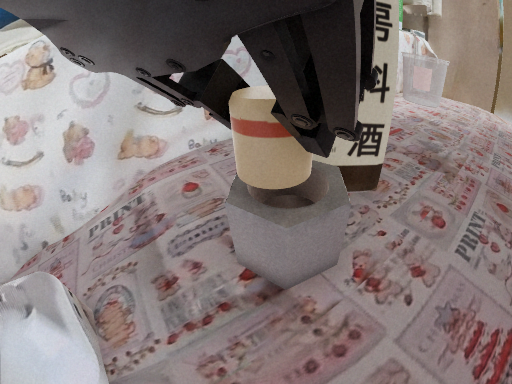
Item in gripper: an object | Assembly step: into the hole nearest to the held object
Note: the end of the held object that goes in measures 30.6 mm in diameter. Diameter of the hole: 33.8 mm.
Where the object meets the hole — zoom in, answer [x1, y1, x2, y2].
[210, 30, 390, 210]
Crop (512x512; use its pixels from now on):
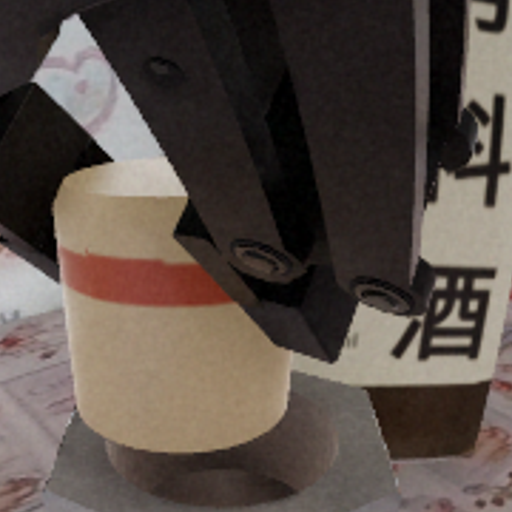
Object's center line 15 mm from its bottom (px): x=179, y=294
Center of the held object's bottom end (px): x=181, y=393
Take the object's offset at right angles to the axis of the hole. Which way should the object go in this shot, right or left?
It should go right.
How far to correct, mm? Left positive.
-5.6 mm
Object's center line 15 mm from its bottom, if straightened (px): x=176, y=294
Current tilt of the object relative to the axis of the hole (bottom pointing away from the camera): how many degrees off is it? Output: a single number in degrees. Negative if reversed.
-0.3
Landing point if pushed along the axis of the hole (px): x=183, y=430
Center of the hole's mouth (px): x=222, y=433
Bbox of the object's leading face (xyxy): [77, 348, 287, 453]
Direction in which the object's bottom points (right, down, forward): [0.06, 0.82, 0.57]
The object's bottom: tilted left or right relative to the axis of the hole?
Left
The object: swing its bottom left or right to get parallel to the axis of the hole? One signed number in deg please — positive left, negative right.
-1.7
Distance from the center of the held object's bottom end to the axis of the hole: 5.7 mm
